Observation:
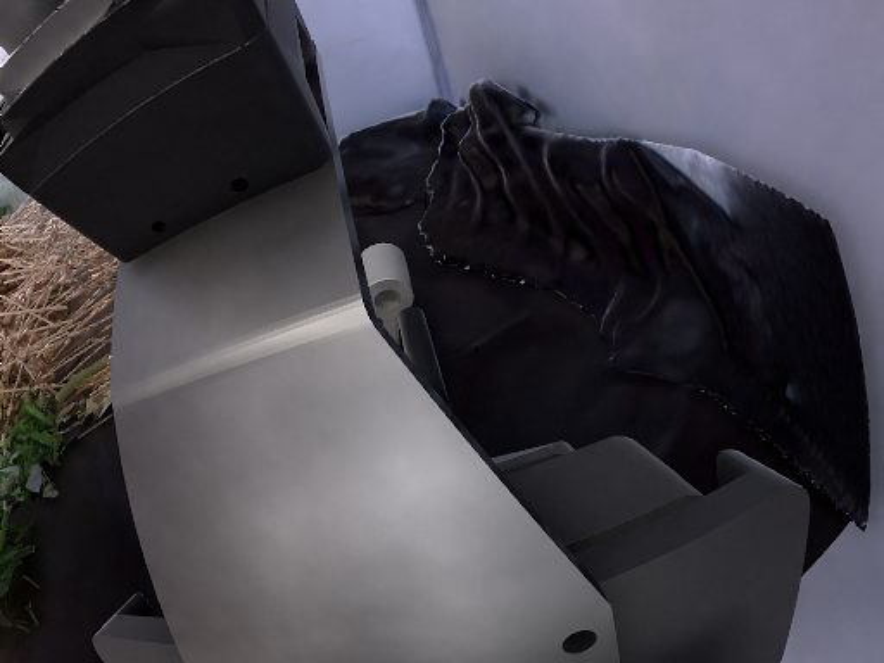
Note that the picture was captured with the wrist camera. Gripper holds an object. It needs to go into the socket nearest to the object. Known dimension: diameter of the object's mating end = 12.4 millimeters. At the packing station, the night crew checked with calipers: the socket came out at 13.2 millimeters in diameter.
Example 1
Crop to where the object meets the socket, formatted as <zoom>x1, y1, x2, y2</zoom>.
<zoom>340, 240, 520, 420</zoom>
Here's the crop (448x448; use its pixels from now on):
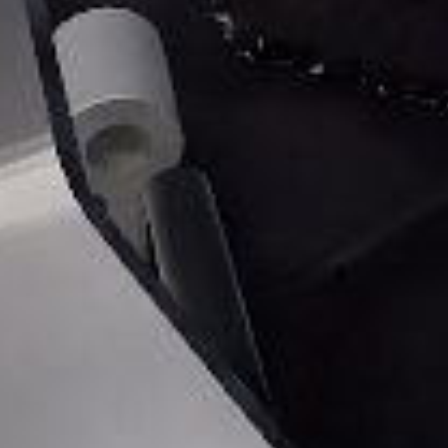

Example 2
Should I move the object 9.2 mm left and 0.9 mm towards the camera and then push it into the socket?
Yes. It's already straight, so go ahead.
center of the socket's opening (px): (119, 149)
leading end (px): (176, 190)
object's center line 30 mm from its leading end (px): (206, 312)
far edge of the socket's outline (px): (124, 174)
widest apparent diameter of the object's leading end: 66 px
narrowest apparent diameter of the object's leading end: 47 px
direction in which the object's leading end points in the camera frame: [-0.22, -0.70, 0.68]
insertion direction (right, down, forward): [-0.20, -0.71, 0.68]
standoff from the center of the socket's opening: 13.3 mm
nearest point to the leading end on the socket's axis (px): (126, 196)
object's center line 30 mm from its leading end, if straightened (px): (203, 314)
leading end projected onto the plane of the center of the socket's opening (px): (166, 144)
